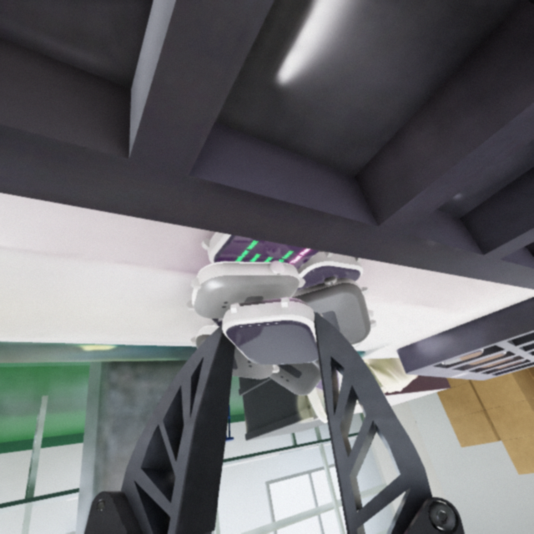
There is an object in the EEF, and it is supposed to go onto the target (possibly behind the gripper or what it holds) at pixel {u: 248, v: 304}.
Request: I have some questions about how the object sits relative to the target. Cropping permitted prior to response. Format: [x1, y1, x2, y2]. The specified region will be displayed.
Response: [170, 210, 440, 480]
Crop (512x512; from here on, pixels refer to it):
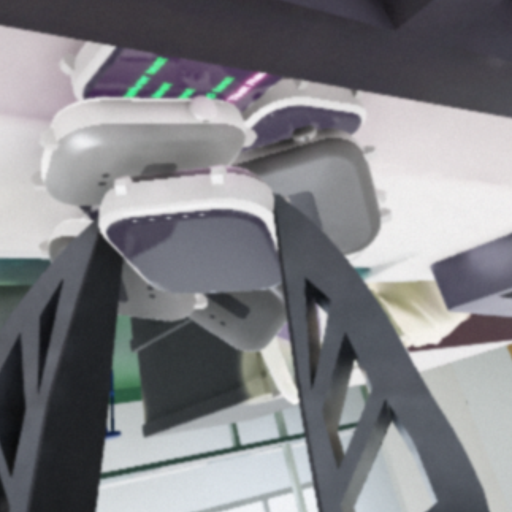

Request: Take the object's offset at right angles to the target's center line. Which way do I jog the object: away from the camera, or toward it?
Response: toward

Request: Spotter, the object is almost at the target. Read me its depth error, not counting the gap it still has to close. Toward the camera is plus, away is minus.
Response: -2.7 mm

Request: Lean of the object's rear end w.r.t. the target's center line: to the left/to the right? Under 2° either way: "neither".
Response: left

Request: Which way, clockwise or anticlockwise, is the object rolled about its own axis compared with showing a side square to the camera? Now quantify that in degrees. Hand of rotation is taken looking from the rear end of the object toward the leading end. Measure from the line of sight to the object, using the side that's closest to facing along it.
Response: 16.6° anticlockwise

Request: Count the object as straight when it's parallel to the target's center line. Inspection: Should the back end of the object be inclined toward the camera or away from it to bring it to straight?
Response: The back end should be inclined 5.8° away from the camera.

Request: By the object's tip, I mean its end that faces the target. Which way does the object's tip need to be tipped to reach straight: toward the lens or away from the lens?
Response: Toward the lens, by 5.8°.

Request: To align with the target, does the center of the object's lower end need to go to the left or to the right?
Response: left

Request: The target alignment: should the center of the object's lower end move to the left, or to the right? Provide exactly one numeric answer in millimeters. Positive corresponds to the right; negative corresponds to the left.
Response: -10.9
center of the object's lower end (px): [203, 210]
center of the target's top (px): [148, 178]
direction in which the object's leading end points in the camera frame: [0.05, -0.81, 0.59]
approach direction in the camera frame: [-0.19, -0.84, 0.51]
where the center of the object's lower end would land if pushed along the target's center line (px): [194, 174]
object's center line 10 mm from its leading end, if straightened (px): [212, 252]
